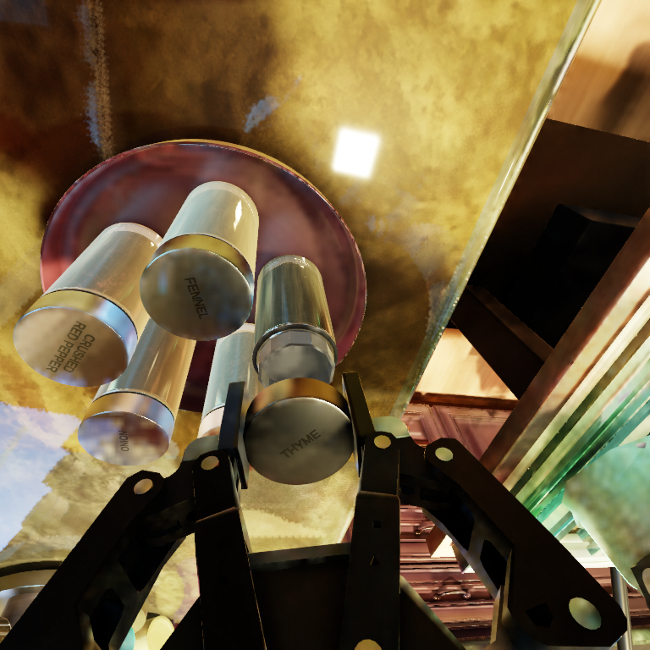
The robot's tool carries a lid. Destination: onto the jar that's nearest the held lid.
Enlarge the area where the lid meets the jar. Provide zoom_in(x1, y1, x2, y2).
zoom_in(180, 280, 390, 490)
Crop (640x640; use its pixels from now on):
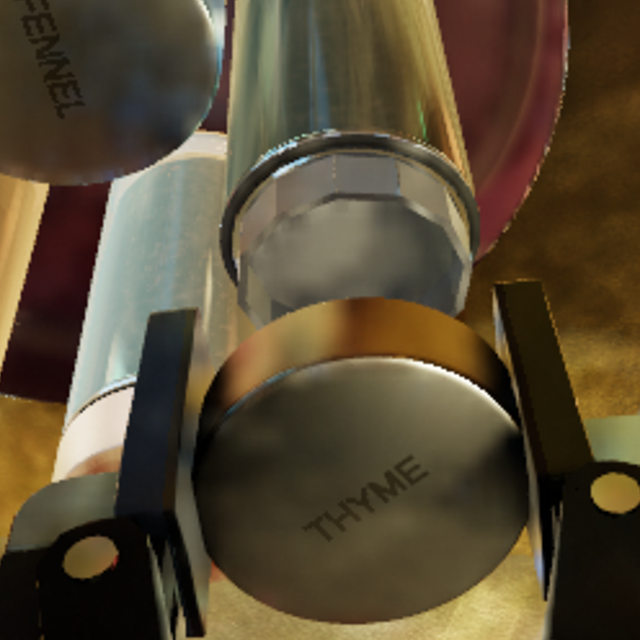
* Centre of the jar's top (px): (355, 283)
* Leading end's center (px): (361, 433)
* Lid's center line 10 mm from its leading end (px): (365, 484)
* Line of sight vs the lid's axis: 39°
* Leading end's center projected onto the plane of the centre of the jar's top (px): (350, 272)
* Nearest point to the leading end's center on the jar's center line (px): (367, 445)
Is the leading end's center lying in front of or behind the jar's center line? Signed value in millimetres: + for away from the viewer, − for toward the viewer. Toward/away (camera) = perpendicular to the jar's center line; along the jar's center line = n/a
-2.5
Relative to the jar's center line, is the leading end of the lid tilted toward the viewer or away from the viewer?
Away
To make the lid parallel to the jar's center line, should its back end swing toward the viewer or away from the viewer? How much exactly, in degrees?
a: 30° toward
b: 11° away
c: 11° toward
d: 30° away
b
